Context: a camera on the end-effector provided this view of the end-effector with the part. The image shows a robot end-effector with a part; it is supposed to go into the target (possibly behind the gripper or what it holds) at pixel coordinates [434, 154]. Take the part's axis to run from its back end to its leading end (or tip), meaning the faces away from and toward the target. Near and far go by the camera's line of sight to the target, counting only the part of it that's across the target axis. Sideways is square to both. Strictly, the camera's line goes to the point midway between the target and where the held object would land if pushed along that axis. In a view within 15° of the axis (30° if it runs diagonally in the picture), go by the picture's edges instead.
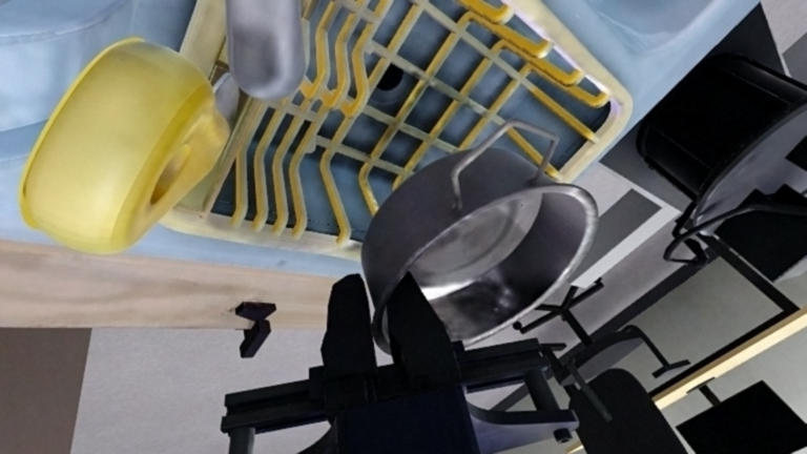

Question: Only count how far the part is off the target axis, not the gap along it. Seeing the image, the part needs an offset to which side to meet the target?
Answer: The right

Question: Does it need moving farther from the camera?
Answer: No.

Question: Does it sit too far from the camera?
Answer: Yes.

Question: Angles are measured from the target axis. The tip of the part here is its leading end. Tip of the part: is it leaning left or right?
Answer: Left.

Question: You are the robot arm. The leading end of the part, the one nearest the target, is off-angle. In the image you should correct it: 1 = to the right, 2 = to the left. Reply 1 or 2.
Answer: 1

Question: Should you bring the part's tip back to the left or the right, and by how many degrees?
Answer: The right, 3°
